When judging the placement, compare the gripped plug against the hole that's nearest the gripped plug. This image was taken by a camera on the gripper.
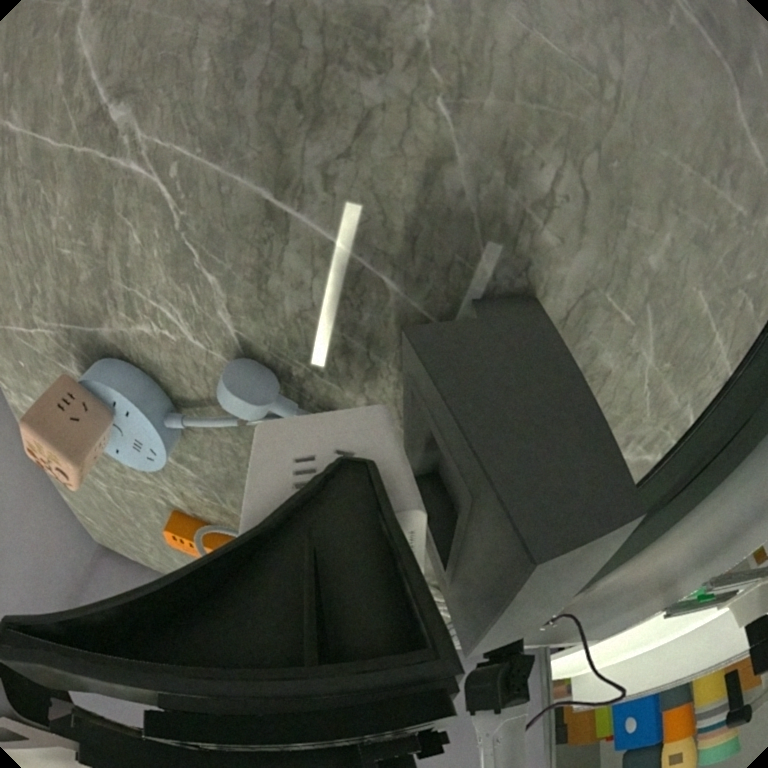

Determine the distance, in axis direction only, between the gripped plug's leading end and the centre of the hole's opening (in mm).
12 mm

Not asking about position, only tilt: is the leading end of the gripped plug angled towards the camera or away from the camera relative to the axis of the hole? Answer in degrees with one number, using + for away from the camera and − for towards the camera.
-1

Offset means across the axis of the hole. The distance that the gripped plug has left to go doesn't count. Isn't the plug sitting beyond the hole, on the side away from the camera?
No

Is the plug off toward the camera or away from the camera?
toward the camera

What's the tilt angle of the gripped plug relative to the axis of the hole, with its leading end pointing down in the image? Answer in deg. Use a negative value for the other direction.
2

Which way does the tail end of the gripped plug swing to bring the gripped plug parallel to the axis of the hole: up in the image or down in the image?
down

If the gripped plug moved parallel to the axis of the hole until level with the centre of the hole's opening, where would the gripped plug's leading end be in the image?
(435, 492)

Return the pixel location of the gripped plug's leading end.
(407, 498)

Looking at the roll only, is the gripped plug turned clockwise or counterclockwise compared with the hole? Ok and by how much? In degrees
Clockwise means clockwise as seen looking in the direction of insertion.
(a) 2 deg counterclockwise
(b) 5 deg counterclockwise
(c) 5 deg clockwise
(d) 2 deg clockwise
b

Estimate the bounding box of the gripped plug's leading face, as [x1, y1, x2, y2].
[390, 405, 428, 589]

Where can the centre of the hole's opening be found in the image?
(429, 484)

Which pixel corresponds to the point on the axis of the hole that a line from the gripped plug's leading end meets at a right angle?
(403, 490)

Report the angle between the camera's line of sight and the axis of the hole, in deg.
77 deg

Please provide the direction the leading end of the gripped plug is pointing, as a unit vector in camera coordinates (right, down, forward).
[0.98, -0.14, 0.12]
